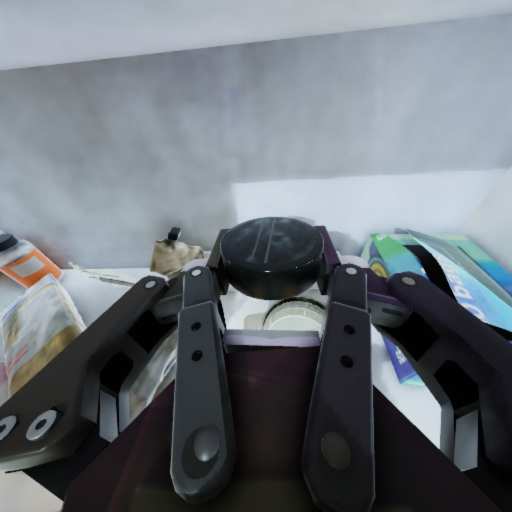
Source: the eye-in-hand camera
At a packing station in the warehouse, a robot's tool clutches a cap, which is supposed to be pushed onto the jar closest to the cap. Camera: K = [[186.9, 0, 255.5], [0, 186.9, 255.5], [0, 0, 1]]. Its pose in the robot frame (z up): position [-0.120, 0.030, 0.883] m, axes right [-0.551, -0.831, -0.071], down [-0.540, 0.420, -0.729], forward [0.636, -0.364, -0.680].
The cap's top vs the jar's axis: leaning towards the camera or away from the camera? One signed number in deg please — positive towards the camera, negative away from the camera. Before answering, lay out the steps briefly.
Leading end at x=271, y=265
10 mm back along its center line: x=271, y=251
If it were straight, that would be at x=271, y=252
The difference has a component of 1.4 px away from the camera
At about 1.2 px/mm, that's 1.4 / 1.2 = 1.2 mm
Its top leans asin(1.2 / 10) = 7° that way, so its leading end points towards the camera
So: -7
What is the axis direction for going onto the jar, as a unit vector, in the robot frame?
[0.00, 0.00, -1.00]
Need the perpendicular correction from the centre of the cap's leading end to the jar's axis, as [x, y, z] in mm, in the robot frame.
[-32.7, 3.1, 0.0]
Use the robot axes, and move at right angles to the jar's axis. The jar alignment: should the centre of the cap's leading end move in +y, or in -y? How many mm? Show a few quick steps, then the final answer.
Move right ≈ 20.3 mm, along [-0.69, -0.72, 0.00]
Move away from the camera ≈ -25.8 mm, along [0.72, -0.69, 0.00]
y: 20.3 × -0.72 + -25.8 × -0.69 = 3.2 mm
So: +y, 3.2 mm
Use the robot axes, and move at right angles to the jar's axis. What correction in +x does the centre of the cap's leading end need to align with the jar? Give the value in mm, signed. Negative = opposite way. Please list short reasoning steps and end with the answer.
Move right ≈ 20.3 mm, along [-0.69, -0.72, 0.00]
Move away from the camera ≈ -25.8 mm, along [0.72, -0.69, 0.00]
x: 20.3 × -0.69 + -25.8 × 0.72 = -32.6 mm
So: -32.6
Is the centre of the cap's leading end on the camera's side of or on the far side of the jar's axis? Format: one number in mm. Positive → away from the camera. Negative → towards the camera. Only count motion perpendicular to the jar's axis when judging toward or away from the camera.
25.8
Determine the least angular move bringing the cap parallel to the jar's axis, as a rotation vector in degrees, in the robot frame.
[-4, -6, 0]
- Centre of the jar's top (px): x=302, y=330
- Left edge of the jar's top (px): x=260, y=324
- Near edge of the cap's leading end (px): x=264, y=300
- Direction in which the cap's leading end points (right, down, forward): [0.08, 0.81, 0.59]
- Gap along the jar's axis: 24.9 mm
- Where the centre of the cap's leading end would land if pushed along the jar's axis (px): x=272, y=290
